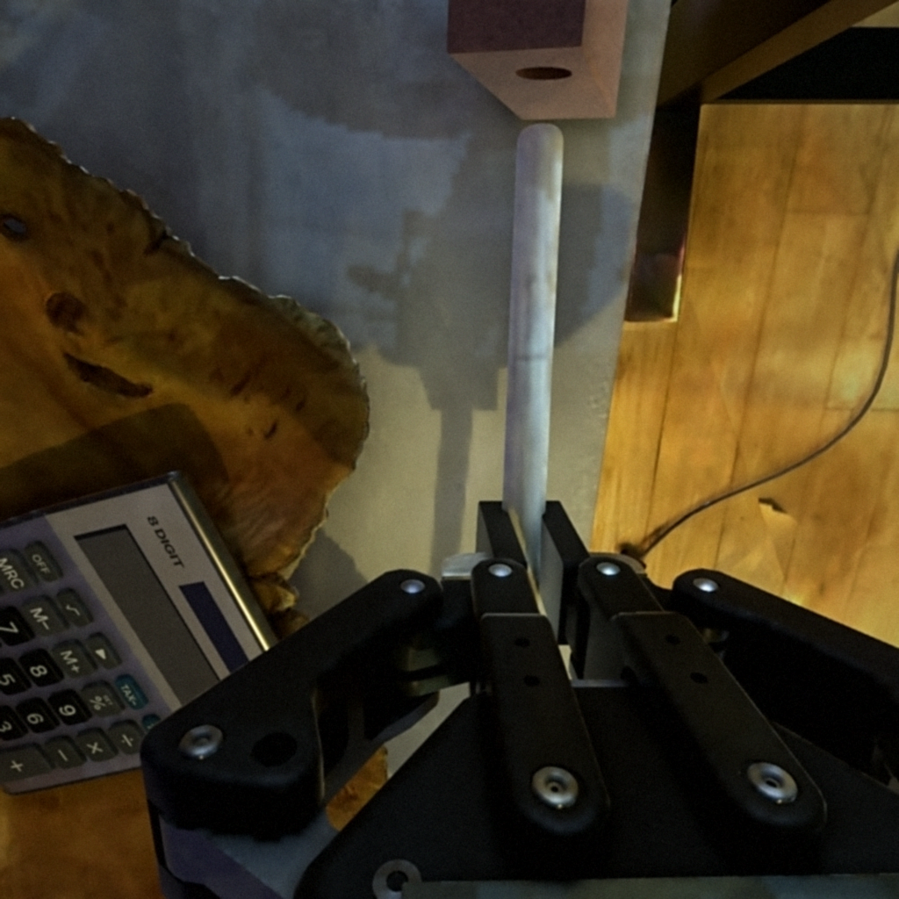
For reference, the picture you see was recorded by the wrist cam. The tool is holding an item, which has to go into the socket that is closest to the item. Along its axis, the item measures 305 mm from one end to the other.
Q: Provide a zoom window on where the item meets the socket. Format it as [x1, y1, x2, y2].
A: [420, 20, 680, 280]
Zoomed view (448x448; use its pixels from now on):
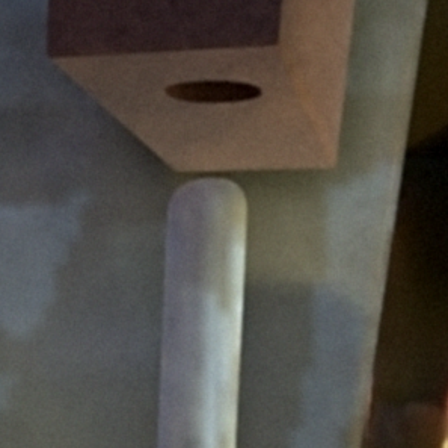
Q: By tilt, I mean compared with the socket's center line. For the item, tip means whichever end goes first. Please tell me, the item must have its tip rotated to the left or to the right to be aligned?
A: To the right.
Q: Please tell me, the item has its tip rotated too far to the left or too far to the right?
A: Too far to the left.
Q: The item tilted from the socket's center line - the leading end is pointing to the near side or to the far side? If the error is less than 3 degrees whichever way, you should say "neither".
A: Far side
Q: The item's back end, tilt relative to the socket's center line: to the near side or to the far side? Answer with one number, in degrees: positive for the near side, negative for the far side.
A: +9
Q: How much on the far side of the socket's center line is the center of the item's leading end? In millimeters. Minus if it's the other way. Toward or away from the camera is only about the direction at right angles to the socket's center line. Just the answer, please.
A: +2.3
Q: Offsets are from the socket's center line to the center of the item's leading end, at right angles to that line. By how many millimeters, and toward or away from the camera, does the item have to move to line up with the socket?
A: 2.3 mm toward the camera.
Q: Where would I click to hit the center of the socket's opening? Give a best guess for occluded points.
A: [212, 92]
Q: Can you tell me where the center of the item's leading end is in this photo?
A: [208, 181]
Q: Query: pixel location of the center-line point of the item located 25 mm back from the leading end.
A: [201, 366]
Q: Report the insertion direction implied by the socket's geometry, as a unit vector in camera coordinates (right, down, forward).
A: [0.05, -0.95, -0.31]
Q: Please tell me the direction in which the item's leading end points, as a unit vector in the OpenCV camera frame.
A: [0.02, -0.99, -0.15]
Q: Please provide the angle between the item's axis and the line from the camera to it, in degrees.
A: 71 degrees
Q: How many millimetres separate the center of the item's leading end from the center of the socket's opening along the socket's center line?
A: 10.5 mm
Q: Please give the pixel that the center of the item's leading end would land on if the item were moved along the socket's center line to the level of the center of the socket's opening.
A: [215, 96]
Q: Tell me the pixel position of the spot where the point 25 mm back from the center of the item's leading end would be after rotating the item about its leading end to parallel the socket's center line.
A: [193, 369]
